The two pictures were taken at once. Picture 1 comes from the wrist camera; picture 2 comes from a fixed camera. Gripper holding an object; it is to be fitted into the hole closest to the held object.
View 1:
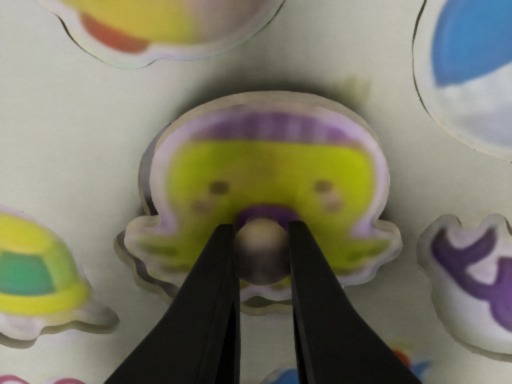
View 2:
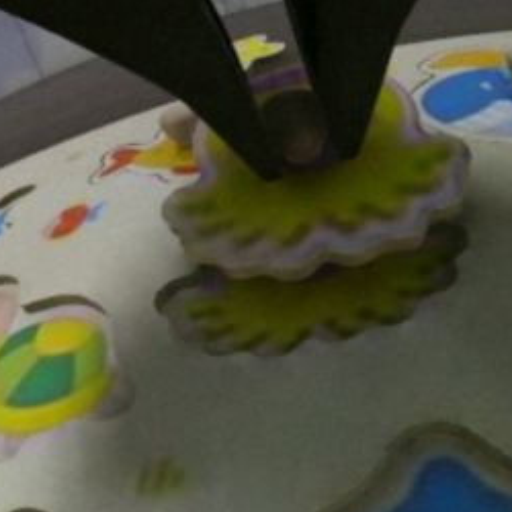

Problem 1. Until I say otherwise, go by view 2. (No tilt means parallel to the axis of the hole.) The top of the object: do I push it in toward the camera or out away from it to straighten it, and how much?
Out away from the camera, 15 degrees
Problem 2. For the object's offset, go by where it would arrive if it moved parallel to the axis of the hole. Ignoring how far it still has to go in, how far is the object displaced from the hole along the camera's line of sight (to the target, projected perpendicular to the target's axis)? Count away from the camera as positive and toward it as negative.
+11 mm
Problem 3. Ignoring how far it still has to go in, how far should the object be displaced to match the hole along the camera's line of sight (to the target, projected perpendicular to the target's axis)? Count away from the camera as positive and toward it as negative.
-11 mm
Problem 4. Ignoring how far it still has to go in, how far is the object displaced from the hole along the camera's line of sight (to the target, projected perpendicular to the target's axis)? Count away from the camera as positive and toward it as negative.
+11 mm
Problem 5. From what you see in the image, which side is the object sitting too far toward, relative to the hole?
The right
